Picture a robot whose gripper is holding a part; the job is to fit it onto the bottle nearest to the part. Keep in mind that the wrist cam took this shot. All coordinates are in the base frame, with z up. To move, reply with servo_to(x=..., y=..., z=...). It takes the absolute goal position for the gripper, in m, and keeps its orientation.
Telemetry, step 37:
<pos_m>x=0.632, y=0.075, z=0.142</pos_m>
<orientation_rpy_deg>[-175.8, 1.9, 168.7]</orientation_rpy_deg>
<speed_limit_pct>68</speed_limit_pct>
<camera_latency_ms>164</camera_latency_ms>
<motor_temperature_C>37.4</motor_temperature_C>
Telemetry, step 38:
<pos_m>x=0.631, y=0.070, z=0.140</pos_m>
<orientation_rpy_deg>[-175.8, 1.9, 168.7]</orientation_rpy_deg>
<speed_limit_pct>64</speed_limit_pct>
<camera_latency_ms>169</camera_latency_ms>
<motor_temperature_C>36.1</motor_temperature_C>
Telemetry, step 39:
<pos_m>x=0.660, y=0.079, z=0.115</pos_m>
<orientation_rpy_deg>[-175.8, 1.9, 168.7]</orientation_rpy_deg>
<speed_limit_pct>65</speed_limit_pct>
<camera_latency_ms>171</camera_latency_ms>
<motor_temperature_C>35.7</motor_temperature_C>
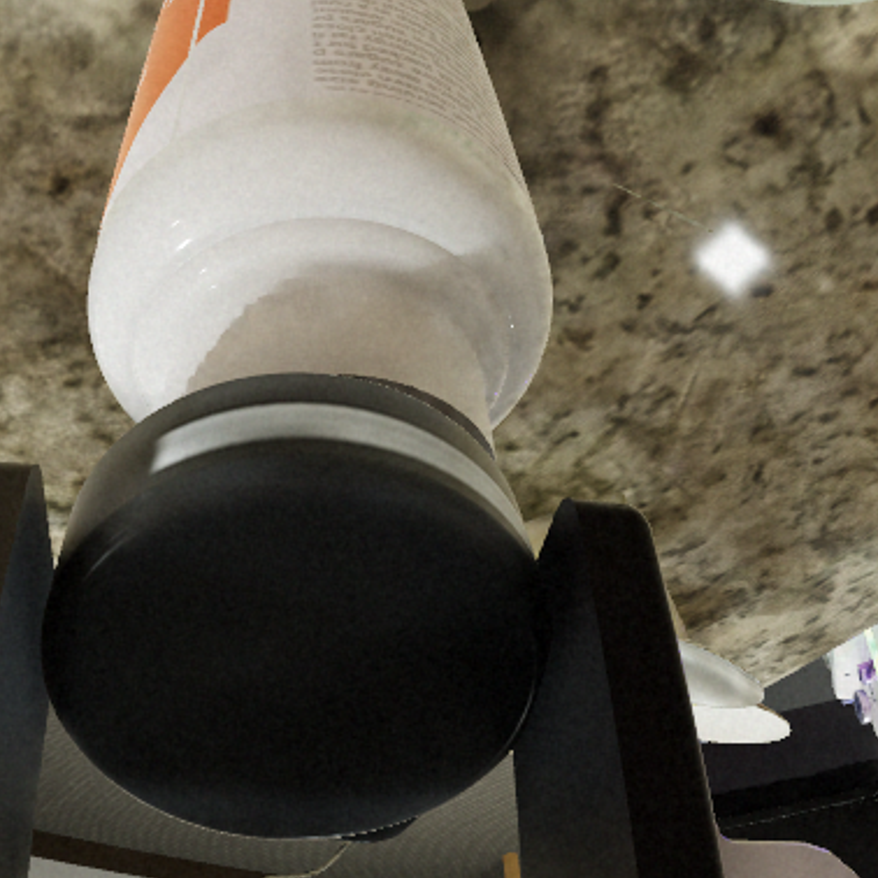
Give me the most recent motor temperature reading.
35.7 C
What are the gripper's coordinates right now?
x=0.660, y=0.079, z=0.115
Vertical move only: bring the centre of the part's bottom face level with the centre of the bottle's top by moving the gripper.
servo_to(x=0.660, y=0.079, z=0.107)
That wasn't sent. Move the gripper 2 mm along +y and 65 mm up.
servo_to(x=0.660, y=0.081, z=0.180)
